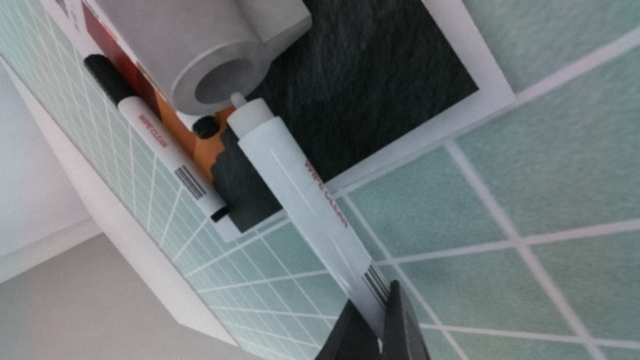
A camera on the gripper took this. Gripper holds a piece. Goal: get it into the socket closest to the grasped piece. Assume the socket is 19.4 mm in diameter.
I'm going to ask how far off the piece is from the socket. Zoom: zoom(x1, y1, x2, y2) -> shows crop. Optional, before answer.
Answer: zoom(150, 10, 370, 230)
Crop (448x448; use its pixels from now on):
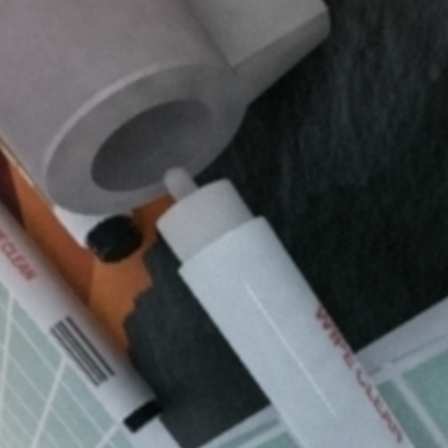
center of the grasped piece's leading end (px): (169, 169)
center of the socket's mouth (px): (156, 149)
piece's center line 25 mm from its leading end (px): (264, 307)
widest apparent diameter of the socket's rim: 138 px
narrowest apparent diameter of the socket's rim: 69 px
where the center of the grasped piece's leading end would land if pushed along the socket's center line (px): (162, 158)
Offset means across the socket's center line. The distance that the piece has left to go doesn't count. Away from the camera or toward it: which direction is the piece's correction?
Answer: Toward the camera.
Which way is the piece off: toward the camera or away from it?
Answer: Away from the camera, 3.4 mm.
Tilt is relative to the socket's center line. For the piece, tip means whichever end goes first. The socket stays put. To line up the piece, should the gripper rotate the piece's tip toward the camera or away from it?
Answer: Rotate the tip 7° away from the camera.
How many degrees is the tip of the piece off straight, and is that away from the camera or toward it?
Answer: 7°, toward the camera
